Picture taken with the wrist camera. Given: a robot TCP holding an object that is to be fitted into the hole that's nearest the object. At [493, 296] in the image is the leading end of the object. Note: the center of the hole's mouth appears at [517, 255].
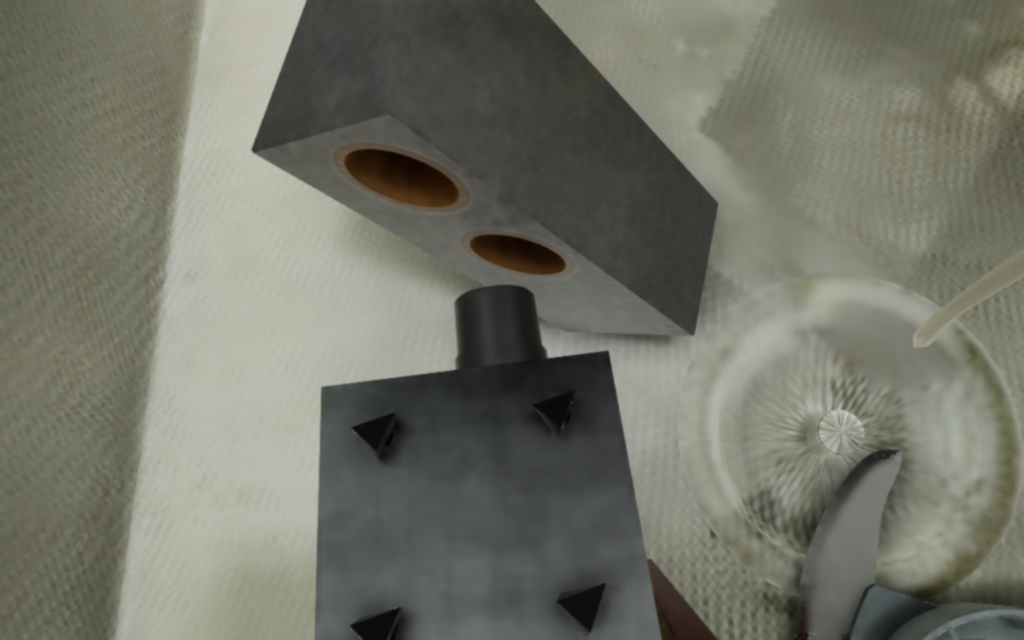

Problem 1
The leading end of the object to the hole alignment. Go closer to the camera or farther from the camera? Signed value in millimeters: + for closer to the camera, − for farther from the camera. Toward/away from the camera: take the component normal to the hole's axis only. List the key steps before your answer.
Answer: Leading end at [493, 296], hole at [517, 255]
Gap along the axis ≈ 11.7 mm
Pushed straight in, it lands at [506, 246]
Its miss has a component of 6.1 px closer to the camera
Scale that way ≈ 1.52 px/mm
Offset = 6.1 / 1.52 = 4.0 mm
Answer: -4.0
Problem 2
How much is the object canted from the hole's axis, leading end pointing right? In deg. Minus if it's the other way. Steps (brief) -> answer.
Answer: Leading end at [493, 296]
10 mm back along its center line: [498, 342]
If it were straight, that would be at [481, 341]
The difference has a component of 16.6 px right
At about 4.77 px/mm, that's 16.6 / 4.77 = 3.5 mm
Its rear end leans asin(3.5 / 10) = 20° that way, so its leading end points left
Answer: -20
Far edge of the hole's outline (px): [513, 270]
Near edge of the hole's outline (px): [522, 238]
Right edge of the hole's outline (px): [565, 268]
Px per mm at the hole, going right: 4.5
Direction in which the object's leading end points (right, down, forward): [-0.12, -0.96, 0.25]
